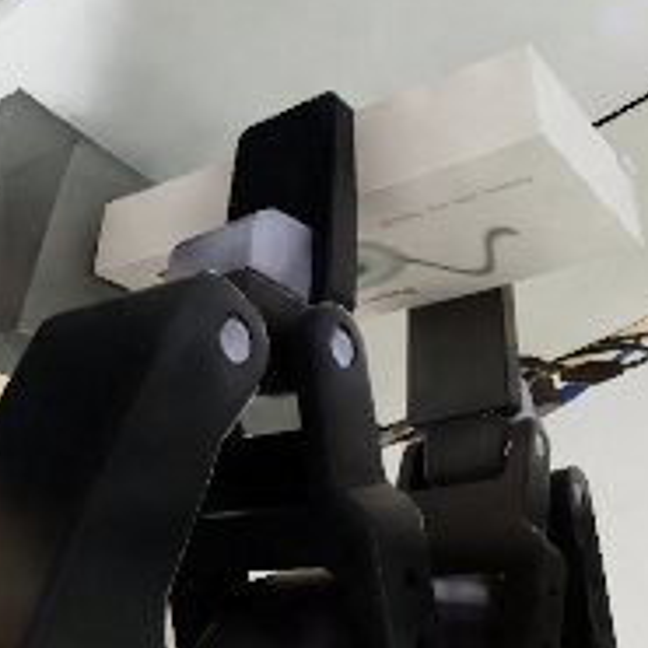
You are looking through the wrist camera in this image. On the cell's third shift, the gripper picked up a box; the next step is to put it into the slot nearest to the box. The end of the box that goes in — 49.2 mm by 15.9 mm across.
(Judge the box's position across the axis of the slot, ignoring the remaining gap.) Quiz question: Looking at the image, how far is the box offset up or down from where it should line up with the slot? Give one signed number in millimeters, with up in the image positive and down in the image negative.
+1.9 mm
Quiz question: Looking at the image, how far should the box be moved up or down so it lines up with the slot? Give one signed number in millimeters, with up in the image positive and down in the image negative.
-1.9 mm
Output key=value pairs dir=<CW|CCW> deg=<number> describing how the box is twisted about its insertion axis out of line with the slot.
dir=CCW deg=6
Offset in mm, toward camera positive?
2.2 mm
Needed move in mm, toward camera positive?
-2.2 mm
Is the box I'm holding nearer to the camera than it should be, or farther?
It's nearer than it should be.
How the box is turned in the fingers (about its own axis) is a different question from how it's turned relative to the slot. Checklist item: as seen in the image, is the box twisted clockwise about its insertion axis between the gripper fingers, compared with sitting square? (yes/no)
No
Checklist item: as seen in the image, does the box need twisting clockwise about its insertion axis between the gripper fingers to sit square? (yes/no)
Yes
